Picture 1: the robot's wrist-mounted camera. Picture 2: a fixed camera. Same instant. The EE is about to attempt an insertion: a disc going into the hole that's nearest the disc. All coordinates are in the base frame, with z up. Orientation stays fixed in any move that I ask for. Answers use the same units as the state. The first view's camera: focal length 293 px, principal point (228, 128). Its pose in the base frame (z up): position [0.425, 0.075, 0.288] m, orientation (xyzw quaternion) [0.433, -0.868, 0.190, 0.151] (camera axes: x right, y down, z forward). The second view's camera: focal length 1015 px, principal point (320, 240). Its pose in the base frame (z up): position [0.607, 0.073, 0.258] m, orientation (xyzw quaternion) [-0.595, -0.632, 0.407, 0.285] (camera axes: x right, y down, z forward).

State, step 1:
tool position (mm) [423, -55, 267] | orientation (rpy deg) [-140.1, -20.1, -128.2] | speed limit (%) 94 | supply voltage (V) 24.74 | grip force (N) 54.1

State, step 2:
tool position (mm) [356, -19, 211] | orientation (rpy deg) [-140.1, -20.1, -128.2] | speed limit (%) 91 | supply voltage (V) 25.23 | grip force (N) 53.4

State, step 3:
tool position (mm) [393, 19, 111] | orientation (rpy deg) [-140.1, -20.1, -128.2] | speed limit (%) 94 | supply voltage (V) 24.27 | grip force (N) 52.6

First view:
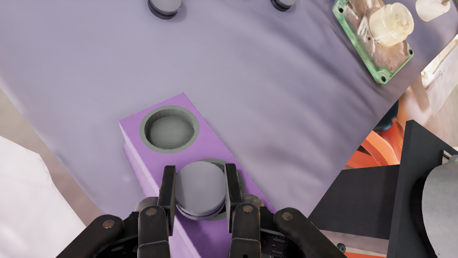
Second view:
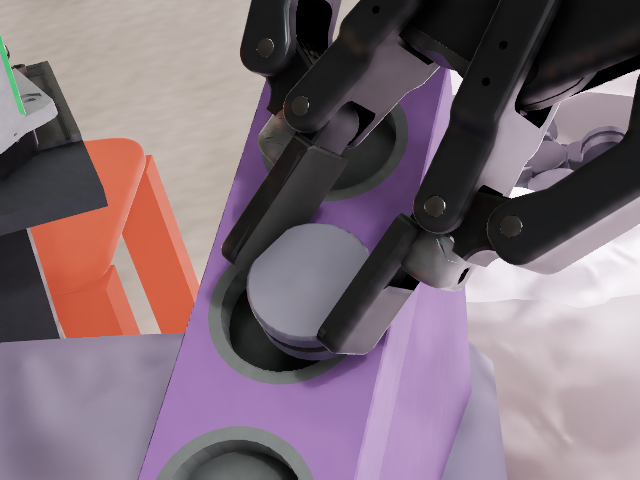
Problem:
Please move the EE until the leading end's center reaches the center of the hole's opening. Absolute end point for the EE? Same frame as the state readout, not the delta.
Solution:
[392, 9, 109]

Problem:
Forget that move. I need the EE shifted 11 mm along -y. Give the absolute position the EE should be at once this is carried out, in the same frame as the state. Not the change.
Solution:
[393, 8, 111]
